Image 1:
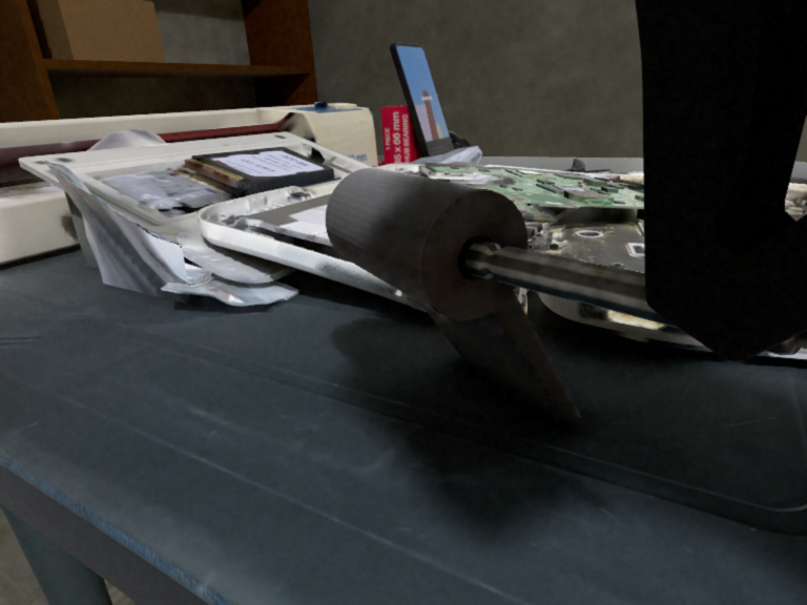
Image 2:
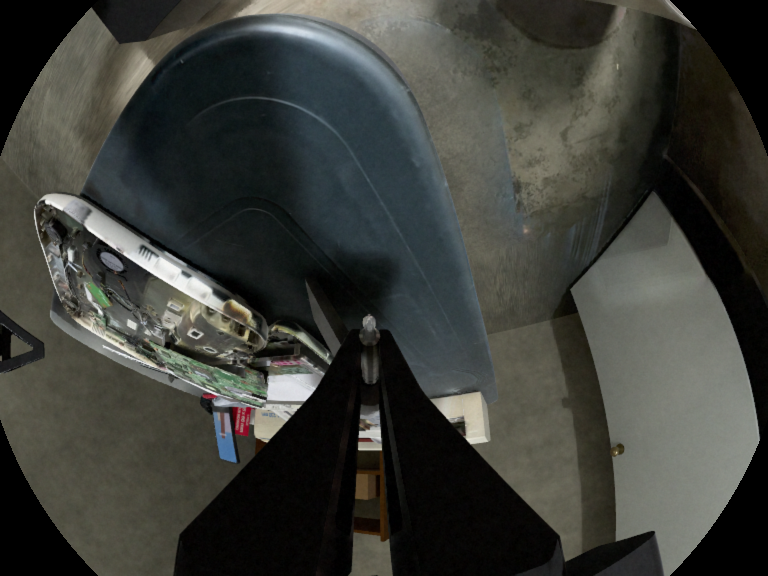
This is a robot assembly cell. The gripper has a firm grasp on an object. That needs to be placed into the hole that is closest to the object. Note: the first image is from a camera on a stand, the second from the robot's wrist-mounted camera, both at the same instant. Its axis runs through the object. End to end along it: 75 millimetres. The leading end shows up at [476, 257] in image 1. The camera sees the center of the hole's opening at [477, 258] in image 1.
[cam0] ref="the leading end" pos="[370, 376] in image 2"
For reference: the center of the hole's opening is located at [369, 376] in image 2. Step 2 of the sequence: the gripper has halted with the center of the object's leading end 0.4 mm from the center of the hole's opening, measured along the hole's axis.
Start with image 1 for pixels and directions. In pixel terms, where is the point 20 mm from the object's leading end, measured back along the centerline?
[546, 273]
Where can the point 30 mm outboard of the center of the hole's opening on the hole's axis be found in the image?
[582, 298]
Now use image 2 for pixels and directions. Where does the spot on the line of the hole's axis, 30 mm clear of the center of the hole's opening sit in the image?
[373, 356]
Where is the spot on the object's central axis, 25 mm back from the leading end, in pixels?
[370, 365]
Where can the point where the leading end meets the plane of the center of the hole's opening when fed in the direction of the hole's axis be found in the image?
[370, 377]
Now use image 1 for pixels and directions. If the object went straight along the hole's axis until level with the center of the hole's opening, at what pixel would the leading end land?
[475, 257]
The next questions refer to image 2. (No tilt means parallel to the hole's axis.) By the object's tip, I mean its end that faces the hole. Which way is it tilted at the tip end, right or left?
right
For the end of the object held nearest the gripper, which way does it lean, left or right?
left
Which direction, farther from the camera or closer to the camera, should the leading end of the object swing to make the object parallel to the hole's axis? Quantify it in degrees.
4.9° closer
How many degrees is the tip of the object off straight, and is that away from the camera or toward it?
4.9°, away from the camera
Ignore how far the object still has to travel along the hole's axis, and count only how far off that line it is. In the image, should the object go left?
Yes
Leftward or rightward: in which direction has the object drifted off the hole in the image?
Rightward
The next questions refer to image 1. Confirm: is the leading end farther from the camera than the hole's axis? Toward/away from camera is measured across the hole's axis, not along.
No
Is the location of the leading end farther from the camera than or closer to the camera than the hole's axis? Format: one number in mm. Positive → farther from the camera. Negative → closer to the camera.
-0.7
